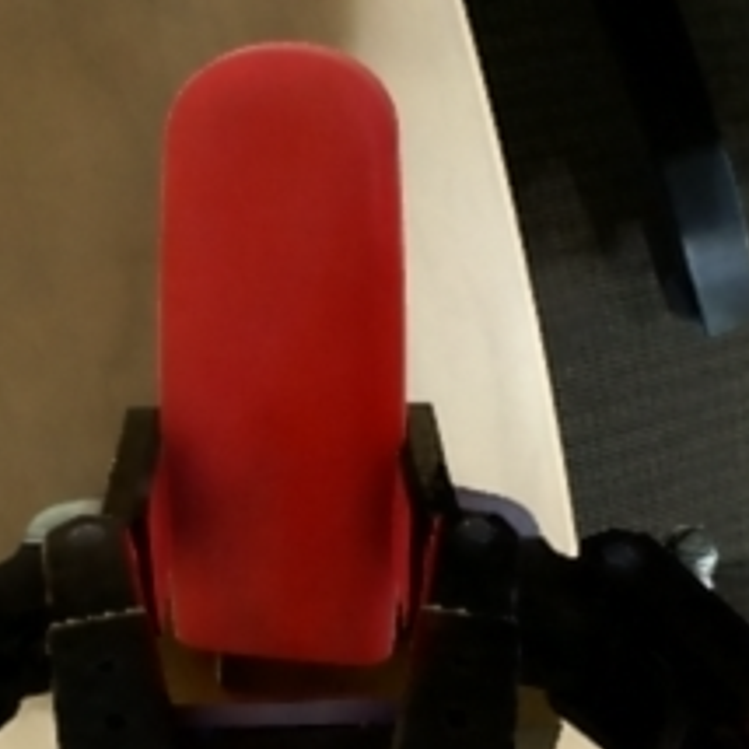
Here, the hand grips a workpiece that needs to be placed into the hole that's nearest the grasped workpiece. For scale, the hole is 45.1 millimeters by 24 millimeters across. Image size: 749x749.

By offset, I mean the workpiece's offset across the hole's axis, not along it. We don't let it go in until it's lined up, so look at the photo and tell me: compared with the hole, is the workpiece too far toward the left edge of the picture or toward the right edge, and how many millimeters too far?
Toward the left edge, 9 mm
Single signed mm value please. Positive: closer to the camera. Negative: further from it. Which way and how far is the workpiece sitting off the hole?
-2
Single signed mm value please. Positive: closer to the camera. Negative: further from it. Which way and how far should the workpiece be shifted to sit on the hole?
2
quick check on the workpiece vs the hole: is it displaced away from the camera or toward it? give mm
away from the camera, 2 mm
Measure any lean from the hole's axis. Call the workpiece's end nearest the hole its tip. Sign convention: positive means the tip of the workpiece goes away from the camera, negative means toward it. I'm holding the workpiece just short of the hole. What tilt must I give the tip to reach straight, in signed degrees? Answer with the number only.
4
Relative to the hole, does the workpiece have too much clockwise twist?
Yes.
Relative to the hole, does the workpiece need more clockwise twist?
No.
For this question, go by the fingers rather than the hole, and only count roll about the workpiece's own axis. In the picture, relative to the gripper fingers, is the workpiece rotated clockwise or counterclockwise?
It's rotated clockwise.
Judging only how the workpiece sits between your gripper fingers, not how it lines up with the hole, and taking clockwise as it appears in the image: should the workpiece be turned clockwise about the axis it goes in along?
No
